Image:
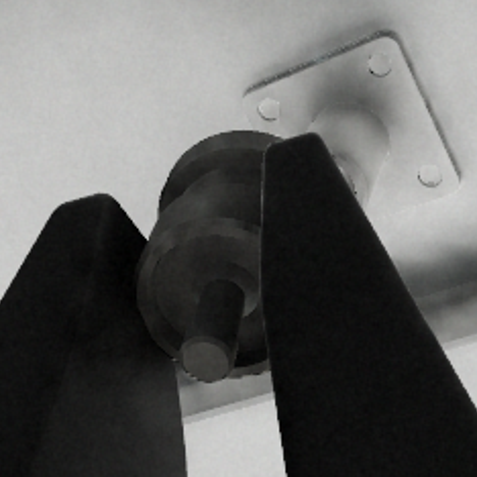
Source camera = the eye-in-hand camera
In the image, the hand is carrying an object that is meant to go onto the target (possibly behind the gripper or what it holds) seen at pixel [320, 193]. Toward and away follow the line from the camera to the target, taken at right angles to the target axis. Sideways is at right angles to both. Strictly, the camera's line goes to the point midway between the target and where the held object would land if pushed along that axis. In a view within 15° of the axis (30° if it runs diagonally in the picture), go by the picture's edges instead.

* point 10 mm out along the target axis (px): [297, 236]
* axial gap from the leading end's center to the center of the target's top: 7.3 mm
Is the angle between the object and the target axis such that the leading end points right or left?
left
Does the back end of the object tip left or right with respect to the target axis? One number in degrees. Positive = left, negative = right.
-9
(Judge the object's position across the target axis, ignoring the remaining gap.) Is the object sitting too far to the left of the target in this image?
Yes
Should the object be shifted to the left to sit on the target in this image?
No
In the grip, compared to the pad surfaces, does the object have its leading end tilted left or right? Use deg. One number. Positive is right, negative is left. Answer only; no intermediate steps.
0
